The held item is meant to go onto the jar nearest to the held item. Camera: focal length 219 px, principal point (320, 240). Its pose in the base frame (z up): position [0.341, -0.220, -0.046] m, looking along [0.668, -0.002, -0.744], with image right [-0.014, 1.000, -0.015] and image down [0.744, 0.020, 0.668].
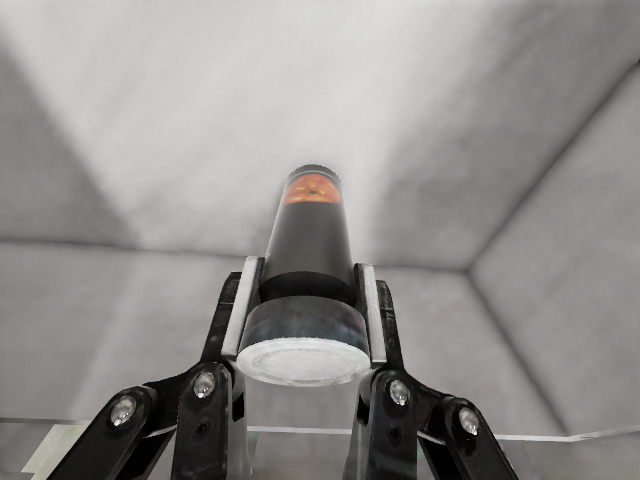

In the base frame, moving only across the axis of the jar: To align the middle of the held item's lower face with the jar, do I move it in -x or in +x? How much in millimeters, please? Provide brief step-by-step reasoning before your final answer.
Move right ≈ -0.6 mm, along [0.06, 1.00, 0.00]
Move away from the camera ≈ 3.4 mm, along [1.00, -0.06, 0.00]
x: -0.6 × 0.06 + 3.4 × 1.0 = 3.4 mm
=> +x, 3.4 mm

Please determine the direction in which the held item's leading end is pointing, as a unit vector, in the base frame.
[-0.02, -0.01, -1.00]

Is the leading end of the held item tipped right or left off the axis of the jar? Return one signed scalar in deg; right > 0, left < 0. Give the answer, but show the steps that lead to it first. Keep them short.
Leading end at (306, 327)
10 mm back along its center line: (304, 359)
If it were straight, that would be at (304, 358)
The difference has a component of 0.4 px right
At about 3.19 px/mm, that's 0.4 / 3.19 = 0.1 mm
Its tail end leans asin(0.1 / 10) = 1° that way, so its leading end points left
=> -1

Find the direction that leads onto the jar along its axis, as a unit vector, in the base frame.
[0.00, 0.00, -1.00]

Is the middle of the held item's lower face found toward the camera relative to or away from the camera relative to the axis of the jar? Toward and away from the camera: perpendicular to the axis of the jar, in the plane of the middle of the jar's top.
Toward

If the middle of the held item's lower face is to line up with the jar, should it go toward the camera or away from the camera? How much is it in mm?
Away, 3.4 mm
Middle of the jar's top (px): (306, 304)
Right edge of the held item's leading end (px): (363, 330)
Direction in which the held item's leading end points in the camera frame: [0.00, -0.68, 0.73]
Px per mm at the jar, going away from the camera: 1.4
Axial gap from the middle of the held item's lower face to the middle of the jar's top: 11.3 mm
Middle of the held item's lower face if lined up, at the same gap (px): (304, 332)
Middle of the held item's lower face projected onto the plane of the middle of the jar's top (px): (308, 299)
